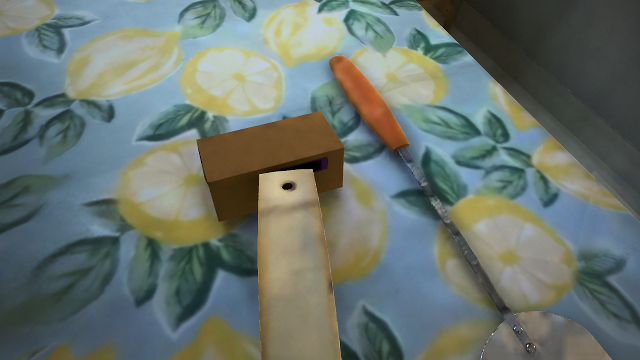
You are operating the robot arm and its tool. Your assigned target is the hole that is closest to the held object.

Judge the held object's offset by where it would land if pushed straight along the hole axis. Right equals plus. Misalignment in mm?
-5.6 mm
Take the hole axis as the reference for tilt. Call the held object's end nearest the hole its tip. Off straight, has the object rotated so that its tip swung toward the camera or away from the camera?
Away from the camera
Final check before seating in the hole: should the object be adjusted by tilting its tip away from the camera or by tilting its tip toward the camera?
It should be adjusted by tilting its tip 10° toward the camera.
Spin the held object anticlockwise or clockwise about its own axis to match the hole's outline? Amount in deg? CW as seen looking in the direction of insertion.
0 degrees
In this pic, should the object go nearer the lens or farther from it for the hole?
Farther
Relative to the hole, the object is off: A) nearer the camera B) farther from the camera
A
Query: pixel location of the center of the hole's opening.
(296, 171)
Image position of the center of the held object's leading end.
(285, 174)
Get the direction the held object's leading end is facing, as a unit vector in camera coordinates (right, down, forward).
[-0.12, -0.60, 0.79]
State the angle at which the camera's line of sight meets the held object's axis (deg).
37
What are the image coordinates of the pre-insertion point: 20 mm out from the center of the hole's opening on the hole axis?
(309, 198)
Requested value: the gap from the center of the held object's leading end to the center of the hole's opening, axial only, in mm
4.2
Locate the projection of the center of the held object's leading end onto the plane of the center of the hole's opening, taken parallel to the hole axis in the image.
(282, 169)
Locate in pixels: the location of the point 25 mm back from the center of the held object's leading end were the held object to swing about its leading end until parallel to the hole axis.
(302, 210)
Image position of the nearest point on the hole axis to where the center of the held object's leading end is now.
(298, 176)
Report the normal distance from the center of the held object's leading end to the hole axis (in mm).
7.7
